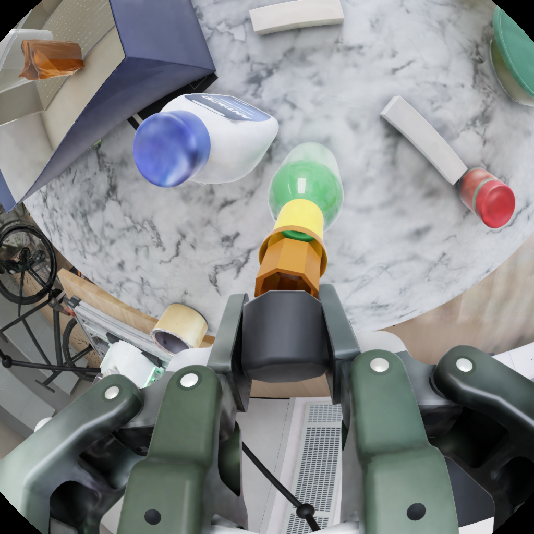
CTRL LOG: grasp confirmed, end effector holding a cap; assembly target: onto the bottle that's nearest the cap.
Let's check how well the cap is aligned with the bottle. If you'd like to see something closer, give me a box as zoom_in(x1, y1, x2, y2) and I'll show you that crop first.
zoom_in(210, 240, 370, 400)
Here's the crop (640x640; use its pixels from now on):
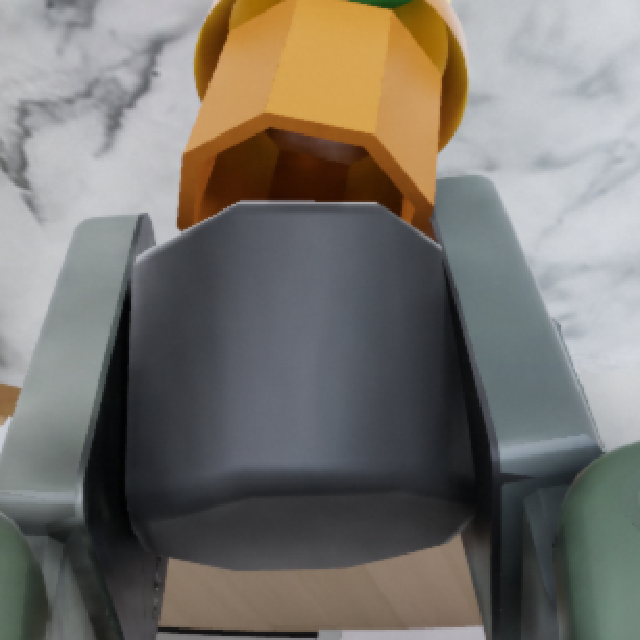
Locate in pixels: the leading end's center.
(292, 279)
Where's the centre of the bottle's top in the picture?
(300, 218)
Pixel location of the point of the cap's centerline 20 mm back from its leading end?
(305, 518)
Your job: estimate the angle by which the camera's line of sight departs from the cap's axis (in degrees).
61°
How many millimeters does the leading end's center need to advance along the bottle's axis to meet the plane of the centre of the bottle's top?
4.2 mm
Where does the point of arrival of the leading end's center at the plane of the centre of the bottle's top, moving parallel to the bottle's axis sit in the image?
(300, 243)
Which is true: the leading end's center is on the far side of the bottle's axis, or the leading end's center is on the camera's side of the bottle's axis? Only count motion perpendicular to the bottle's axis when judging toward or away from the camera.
Far side
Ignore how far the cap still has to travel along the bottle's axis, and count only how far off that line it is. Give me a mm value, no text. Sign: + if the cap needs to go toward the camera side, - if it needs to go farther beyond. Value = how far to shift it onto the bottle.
2.9
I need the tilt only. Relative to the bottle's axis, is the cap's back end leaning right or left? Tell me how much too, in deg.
Right, 14°
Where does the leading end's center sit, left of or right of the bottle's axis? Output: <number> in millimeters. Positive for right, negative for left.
0.5
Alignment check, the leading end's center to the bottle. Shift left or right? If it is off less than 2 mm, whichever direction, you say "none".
none
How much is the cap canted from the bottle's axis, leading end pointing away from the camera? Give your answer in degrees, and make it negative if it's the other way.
-11
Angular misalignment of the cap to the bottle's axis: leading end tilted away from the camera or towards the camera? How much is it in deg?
Towards, 11°
